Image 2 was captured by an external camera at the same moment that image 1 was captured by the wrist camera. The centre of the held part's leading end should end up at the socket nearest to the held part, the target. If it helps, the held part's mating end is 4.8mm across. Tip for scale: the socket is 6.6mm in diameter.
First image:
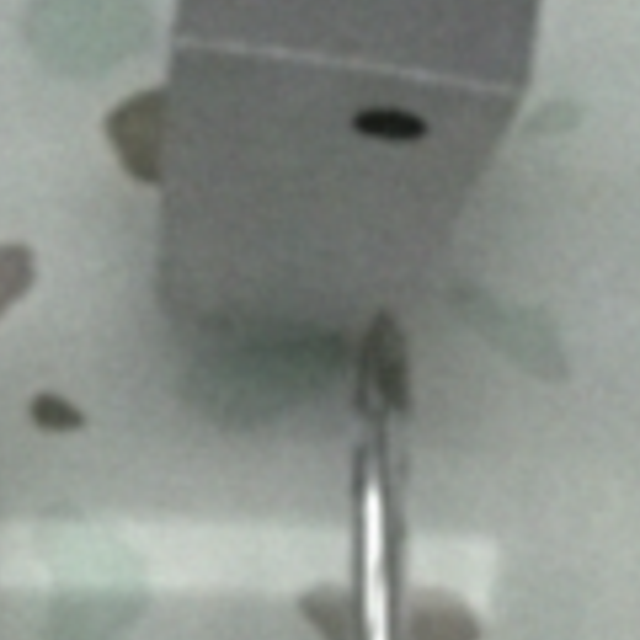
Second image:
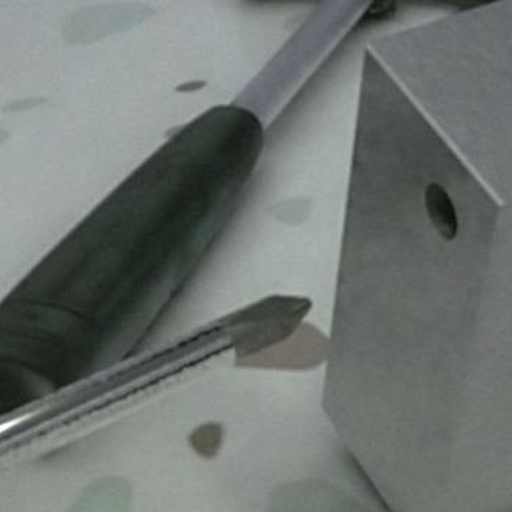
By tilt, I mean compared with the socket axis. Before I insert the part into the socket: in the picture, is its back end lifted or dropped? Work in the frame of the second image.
Dropped
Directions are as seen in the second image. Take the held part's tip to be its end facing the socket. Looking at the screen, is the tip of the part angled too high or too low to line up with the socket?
Too high
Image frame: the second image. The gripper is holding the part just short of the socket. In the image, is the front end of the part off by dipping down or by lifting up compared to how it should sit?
up
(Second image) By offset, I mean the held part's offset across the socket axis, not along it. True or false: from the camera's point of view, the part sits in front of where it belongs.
False
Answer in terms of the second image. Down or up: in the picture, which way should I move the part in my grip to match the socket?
up
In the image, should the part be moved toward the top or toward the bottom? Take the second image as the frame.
Top
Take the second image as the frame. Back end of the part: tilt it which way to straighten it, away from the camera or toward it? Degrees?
Away from the camera, 5°
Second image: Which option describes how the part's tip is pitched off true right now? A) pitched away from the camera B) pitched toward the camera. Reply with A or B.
A
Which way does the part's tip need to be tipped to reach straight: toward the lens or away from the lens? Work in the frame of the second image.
Toward the lens, by 5°.
